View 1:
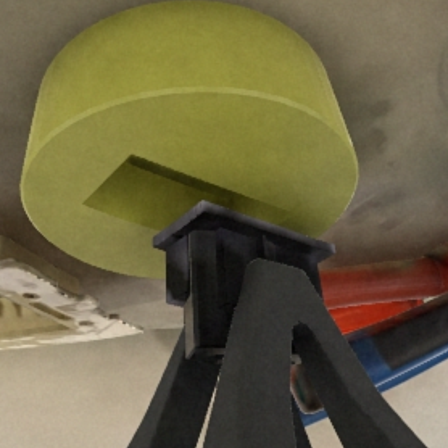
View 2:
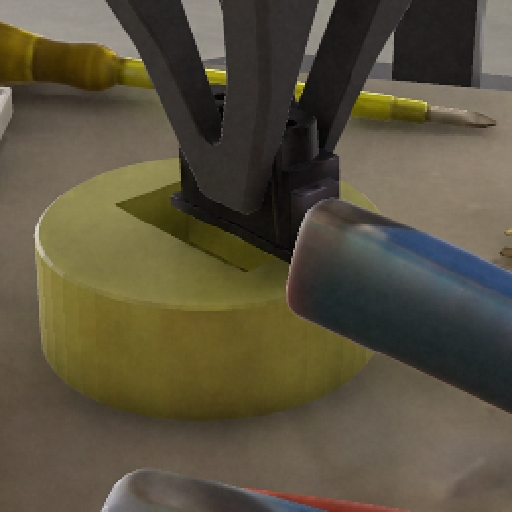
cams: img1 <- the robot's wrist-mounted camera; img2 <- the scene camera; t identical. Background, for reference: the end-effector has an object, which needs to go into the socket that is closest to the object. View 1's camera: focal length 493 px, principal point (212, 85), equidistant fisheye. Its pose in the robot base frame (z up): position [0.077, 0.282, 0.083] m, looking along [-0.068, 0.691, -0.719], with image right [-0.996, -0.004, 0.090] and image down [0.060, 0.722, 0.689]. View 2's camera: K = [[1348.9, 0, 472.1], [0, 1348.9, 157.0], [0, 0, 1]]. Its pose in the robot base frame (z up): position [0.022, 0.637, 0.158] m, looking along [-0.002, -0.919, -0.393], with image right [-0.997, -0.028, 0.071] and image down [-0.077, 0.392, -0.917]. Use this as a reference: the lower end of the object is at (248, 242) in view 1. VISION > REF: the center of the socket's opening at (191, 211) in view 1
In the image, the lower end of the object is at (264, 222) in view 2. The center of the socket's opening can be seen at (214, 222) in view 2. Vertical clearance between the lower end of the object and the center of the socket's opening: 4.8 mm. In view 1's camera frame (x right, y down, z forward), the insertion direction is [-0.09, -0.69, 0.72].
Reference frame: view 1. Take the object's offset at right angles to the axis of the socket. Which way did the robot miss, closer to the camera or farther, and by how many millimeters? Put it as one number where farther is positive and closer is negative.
+8.7 mm
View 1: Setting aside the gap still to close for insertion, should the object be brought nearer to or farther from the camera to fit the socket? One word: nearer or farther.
nearer
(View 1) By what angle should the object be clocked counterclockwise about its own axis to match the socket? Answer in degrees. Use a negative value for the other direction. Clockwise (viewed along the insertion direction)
+1
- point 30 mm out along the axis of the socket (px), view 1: (202, 343)
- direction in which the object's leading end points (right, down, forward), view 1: [-0.08, -0.68, 0.72]
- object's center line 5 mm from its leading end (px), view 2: (264, 201)
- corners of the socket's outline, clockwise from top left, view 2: (111, 205), (189, 178), (320, 240), (244, 273)
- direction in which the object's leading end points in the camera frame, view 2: [-0.06, 0.92, 0.39]
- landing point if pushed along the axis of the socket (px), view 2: (264, 243)
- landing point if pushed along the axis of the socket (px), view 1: (245, 225)
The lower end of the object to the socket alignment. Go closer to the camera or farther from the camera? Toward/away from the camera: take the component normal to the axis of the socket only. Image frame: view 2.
farther
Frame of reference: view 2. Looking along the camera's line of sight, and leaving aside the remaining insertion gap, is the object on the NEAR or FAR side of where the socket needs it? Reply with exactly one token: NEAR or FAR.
NEAR
